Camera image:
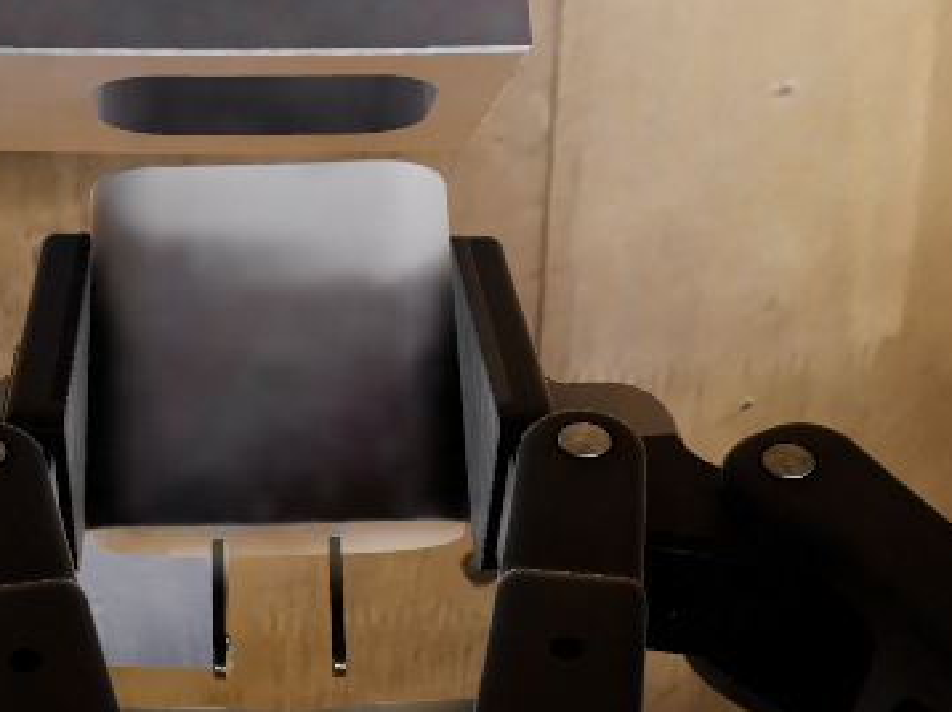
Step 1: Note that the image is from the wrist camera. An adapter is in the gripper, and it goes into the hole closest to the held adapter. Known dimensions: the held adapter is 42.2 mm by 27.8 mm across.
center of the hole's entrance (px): [264, 107]
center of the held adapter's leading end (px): [269, 204]
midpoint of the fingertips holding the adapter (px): [268, 296]
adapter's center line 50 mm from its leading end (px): [279, 611]
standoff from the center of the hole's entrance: 14.2 mm
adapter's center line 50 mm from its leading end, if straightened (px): [277, 611]
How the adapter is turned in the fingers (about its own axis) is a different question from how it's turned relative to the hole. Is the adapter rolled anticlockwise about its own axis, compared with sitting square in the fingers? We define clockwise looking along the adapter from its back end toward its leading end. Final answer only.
yes
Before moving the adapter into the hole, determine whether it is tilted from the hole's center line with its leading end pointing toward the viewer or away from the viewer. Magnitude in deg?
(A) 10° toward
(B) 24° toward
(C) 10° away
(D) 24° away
C
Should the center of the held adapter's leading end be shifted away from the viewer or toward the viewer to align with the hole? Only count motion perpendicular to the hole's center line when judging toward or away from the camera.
away
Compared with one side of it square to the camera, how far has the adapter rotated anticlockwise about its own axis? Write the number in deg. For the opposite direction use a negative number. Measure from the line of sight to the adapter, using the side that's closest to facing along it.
2
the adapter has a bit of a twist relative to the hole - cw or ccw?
ccw
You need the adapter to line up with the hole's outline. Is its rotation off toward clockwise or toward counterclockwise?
It's off toward counterclockwise.
